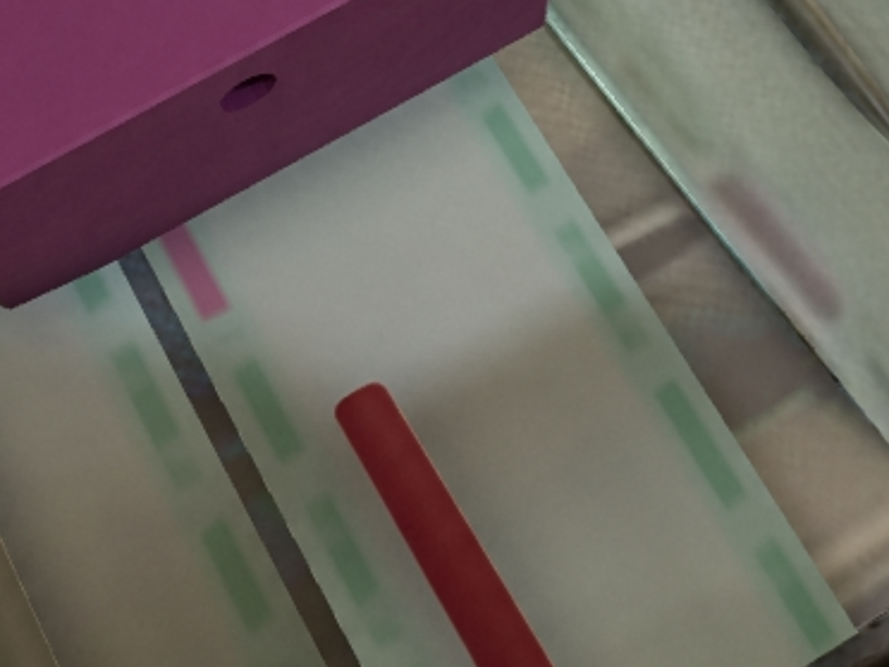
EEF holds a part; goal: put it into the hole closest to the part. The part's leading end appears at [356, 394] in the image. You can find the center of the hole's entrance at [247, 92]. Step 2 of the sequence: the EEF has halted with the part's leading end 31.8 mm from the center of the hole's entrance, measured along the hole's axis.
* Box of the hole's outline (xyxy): [219, 73, 276, 111]
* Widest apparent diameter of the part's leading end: 60 px
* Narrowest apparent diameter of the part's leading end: 10 px
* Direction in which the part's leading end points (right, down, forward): [-0.50, -0.81, 0.29]
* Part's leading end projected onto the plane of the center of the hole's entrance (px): [197, 113]
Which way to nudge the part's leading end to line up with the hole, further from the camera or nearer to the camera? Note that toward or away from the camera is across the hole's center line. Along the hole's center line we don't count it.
Further
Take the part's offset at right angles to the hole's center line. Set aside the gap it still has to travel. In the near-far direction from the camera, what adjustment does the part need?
Move it farther from the camera.
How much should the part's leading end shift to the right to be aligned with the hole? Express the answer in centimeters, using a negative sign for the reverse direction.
0.53
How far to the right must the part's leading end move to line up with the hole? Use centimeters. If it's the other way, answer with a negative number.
0.53
